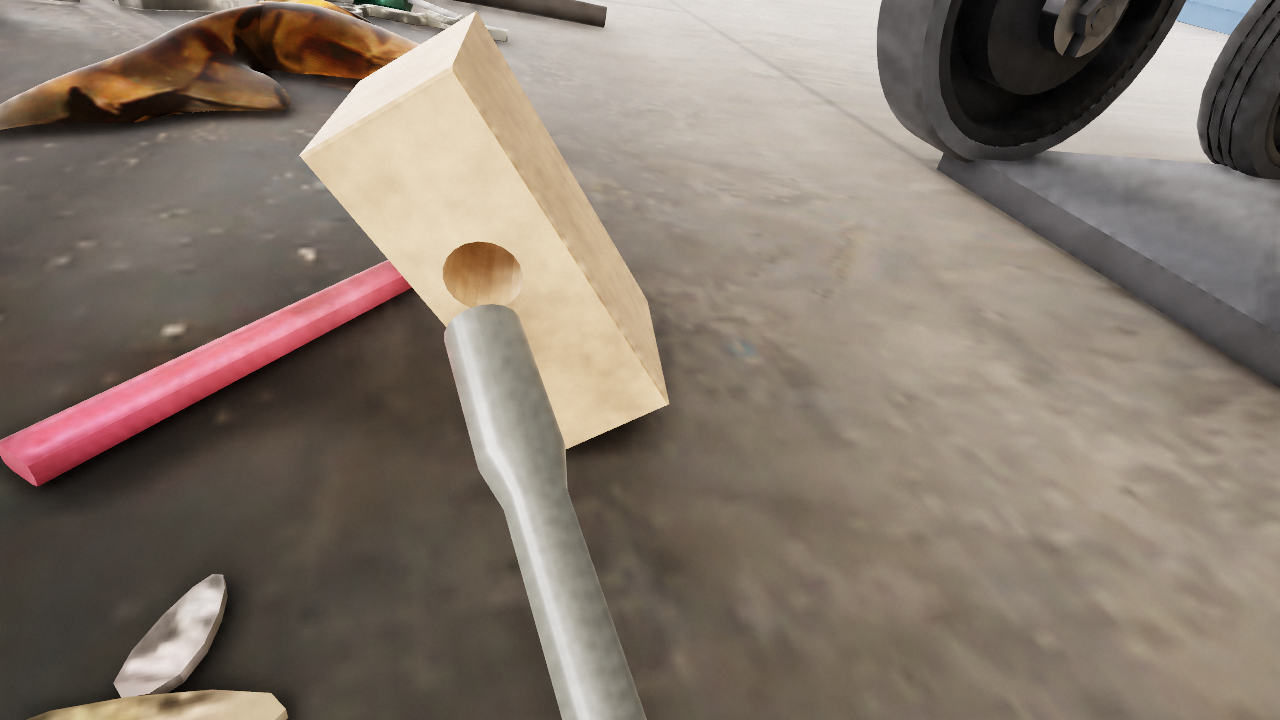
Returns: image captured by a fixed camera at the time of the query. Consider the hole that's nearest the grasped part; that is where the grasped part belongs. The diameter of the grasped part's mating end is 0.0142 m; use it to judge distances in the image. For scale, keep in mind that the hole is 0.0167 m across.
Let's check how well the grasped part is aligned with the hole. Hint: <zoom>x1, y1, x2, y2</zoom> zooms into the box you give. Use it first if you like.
<zoom>270, 100, 730, 560</zoom>
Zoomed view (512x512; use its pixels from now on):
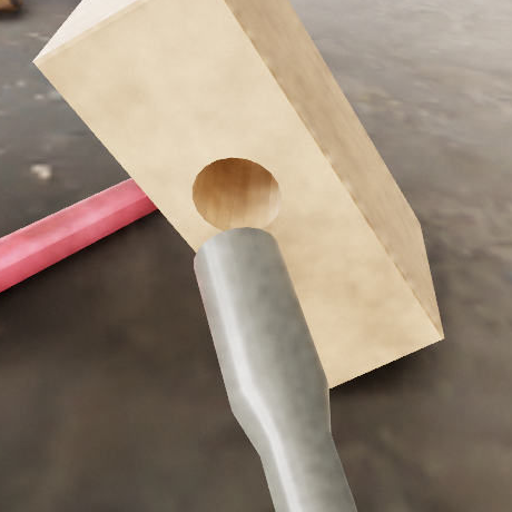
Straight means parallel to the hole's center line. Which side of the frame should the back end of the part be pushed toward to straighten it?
Left
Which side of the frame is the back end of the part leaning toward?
Right
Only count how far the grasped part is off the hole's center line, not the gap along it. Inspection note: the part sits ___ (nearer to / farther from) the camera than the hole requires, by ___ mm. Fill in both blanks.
Nearer to, 2.2 mm
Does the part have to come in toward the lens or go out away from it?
out
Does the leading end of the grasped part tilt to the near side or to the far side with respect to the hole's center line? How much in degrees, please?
11 deg to the near side
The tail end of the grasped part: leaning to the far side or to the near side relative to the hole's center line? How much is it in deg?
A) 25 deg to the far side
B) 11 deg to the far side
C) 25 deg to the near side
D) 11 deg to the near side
B
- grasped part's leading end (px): (237, 257)
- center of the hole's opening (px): (237, 196)
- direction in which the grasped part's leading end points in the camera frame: [-0.36, -0.75, 0.56]
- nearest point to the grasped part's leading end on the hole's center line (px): (226, 267)
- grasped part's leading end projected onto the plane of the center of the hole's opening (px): (247, 188)
